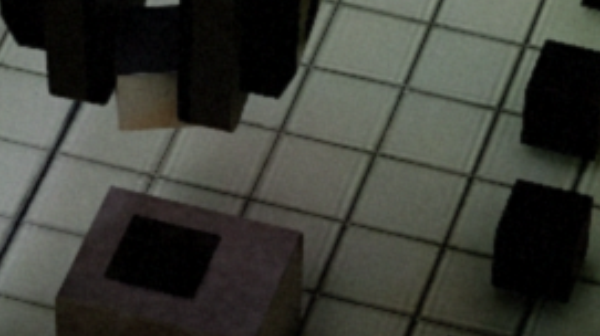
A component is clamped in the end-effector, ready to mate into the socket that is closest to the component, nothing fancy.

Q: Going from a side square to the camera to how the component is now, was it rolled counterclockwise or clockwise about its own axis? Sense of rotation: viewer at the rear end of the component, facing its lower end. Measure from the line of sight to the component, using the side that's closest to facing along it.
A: Counterclockwise
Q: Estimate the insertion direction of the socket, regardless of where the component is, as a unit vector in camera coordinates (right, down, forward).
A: [-0.01, 0.69, 0.73]
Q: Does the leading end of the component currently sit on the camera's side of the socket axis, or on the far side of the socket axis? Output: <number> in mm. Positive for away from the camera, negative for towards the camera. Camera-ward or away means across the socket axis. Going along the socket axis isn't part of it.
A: -0.2
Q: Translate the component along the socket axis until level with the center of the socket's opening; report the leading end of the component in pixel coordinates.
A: x=161, y=257
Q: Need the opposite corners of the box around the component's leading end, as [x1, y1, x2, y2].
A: [112, 60, 208, 132]
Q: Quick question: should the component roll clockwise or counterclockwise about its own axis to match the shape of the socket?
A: Clockwise
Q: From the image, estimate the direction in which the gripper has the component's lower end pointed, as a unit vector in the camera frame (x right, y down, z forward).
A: [-0.01, 0.62, 0.79]
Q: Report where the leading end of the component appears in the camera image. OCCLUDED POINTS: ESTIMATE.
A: x=160, y=95
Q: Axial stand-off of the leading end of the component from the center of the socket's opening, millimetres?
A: 29.1 mm
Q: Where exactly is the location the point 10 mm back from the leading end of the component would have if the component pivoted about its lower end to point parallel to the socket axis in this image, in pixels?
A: x=160, y=36
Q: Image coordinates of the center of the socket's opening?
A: x=162, y=256
